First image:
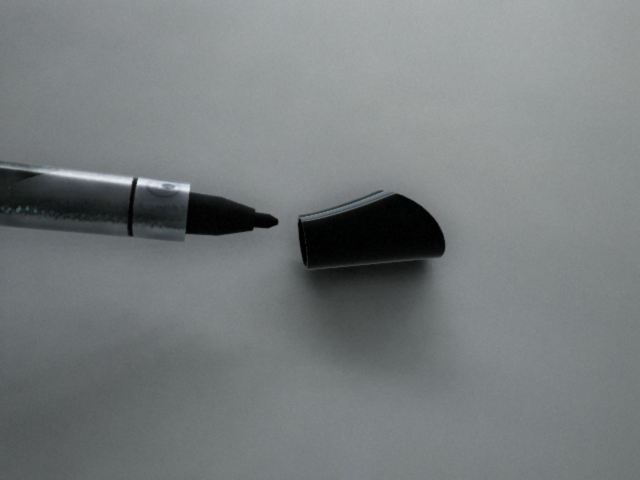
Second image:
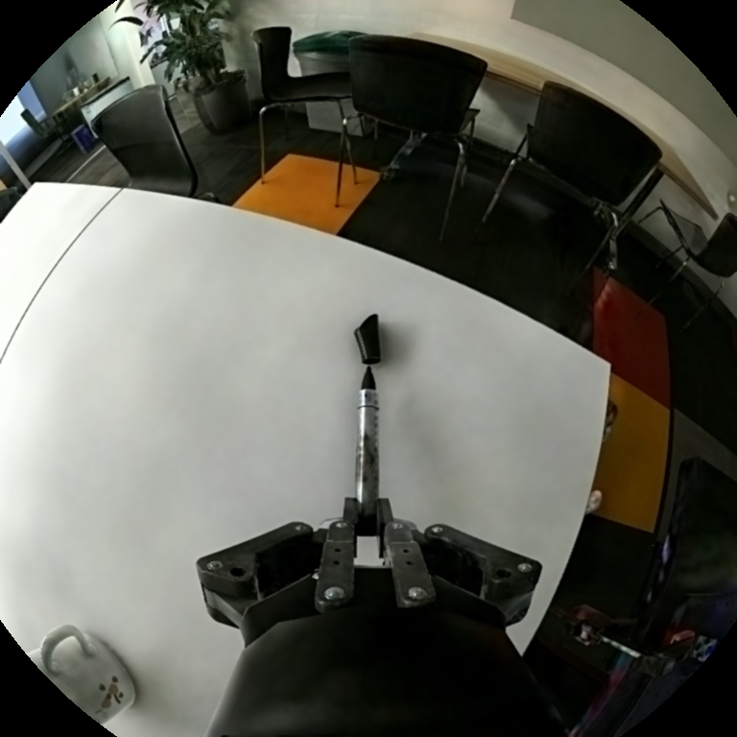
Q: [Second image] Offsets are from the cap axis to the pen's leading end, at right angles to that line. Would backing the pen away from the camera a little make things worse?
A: No
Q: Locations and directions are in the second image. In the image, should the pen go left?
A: No
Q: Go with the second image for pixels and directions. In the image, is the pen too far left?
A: Yes
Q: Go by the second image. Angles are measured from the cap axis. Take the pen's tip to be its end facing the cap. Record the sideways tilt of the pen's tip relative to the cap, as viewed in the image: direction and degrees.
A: Right, 6.2°
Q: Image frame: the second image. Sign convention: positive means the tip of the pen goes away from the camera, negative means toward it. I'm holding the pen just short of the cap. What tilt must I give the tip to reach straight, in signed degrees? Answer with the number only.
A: -13.2
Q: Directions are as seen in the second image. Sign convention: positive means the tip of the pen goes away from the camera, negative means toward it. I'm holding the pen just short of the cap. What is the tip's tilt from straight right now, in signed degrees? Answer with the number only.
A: 13.2
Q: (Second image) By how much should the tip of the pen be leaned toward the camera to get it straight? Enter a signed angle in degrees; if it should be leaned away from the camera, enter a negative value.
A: 13.2°
